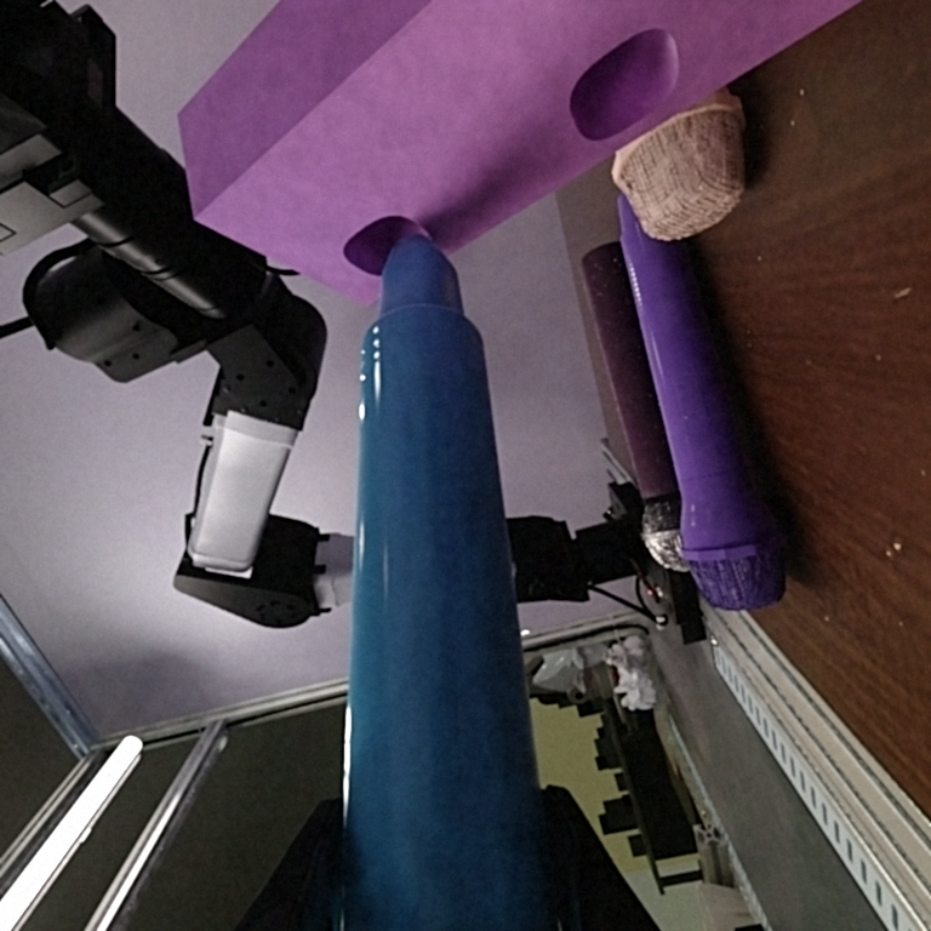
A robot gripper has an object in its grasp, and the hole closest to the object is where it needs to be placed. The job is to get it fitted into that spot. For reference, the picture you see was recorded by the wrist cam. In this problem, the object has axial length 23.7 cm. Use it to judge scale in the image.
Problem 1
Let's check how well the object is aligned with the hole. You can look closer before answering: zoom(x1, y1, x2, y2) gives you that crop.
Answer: zoom(200, 160, 510, 470)
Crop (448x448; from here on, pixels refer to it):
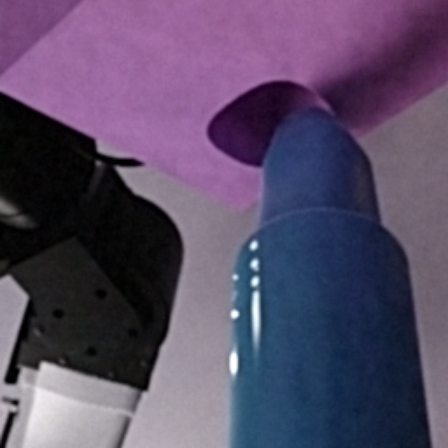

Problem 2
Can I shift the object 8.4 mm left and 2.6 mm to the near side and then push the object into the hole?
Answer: Not yet. Tilt the object's tail end 9° right and 17° to the far side, pivoting on its leading end. Then make that move, and push it straight in.

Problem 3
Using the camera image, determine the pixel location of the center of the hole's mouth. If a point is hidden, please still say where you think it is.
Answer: (271, 127)

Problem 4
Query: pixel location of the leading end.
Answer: (317, 141)

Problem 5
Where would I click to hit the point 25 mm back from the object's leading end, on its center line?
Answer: (321, 229)

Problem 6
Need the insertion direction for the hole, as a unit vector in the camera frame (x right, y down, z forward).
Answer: [-0.25, -0.95, 0.20]

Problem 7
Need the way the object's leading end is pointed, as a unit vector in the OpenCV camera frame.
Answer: [-0.07, -0.88, 0.47]

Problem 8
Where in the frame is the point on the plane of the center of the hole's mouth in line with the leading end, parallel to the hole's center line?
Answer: (312, 125)
